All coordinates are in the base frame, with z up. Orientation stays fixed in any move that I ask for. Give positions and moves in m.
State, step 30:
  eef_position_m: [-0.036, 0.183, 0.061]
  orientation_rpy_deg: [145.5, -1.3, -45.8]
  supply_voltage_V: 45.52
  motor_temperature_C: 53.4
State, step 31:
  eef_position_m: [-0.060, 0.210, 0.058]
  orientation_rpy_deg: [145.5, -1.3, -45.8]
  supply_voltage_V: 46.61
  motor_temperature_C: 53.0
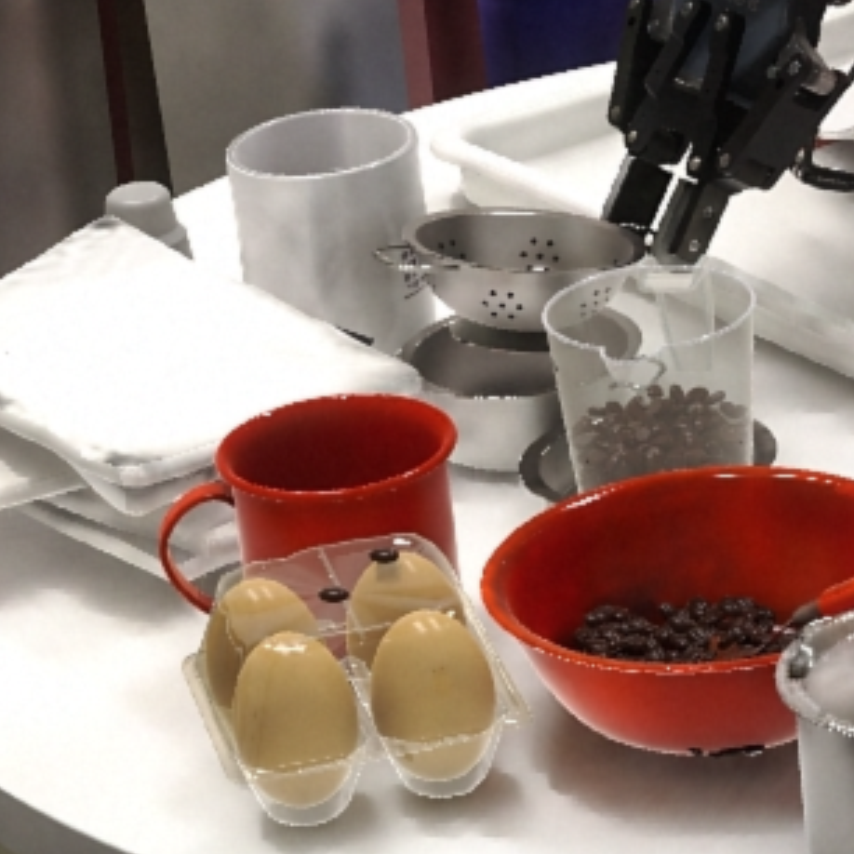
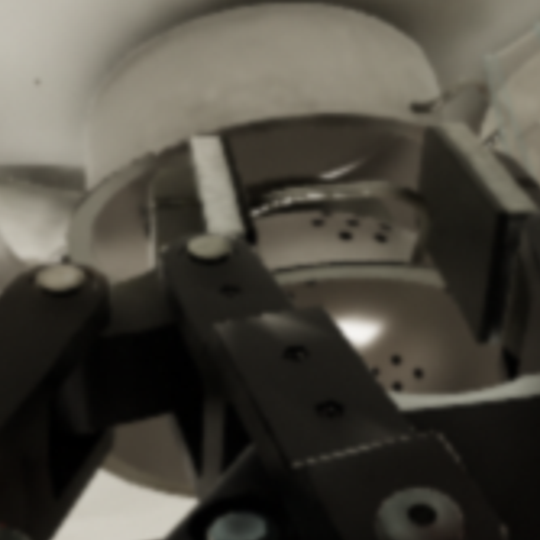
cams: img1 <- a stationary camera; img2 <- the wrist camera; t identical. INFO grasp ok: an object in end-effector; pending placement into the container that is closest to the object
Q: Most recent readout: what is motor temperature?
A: 53.0 C
